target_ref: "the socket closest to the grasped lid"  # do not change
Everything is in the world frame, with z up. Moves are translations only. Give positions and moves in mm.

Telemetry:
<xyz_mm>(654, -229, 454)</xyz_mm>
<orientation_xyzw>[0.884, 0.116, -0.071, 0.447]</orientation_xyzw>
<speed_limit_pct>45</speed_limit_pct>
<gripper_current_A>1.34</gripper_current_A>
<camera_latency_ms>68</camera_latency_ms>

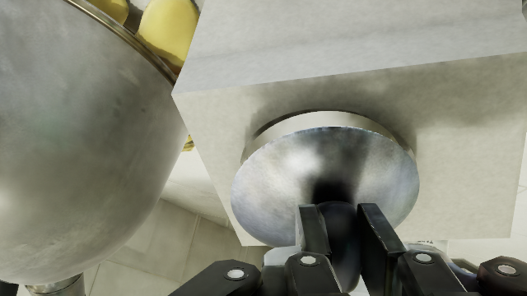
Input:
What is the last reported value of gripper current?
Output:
1.34 A
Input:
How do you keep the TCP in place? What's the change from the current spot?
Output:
(0, 0, 0)
